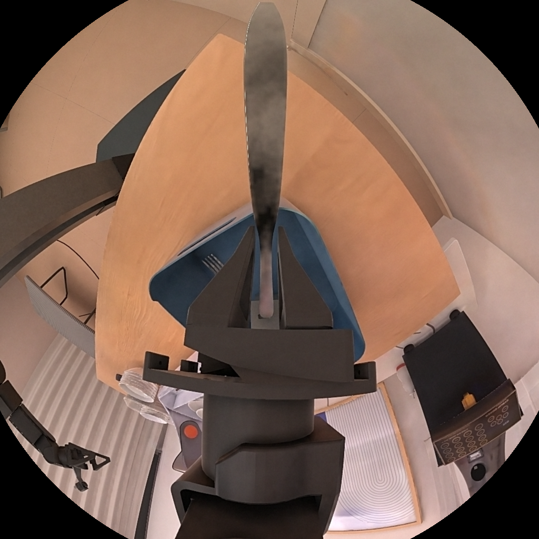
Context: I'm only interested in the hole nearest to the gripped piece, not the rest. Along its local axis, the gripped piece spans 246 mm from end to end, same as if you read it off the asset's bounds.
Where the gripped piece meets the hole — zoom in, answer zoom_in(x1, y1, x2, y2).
zoom_in(210, 260, 310, 360)
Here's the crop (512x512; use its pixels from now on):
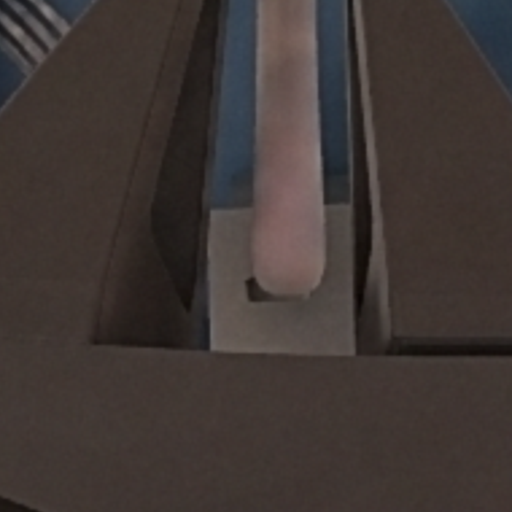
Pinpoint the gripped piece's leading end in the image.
[289, 289]
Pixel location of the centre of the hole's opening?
[278, 288]
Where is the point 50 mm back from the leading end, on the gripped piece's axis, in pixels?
[287, 161]
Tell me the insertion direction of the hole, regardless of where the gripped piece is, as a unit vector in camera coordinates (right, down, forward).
[0.00, 0.49, 0.87]
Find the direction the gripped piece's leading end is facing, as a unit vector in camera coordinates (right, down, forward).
[-0.01, 0.63, 0.78]
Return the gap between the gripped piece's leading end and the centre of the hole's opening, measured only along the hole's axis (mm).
17.3 mm
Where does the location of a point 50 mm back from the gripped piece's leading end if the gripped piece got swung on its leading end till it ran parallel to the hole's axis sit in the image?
[284, 205]
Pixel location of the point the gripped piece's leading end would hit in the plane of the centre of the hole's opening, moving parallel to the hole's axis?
[290, 310]
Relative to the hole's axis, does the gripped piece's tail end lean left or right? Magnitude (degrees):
Right, 1°
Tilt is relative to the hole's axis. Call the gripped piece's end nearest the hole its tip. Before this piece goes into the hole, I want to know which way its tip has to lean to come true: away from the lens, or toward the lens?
Away from the lens
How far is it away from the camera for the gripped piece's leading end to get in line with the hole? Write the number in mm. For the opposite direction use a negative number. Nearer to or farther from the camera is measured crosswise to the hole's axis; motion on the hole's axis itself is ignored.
5.5
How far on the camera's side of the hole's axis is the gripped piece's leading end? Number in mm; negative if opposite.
5.5
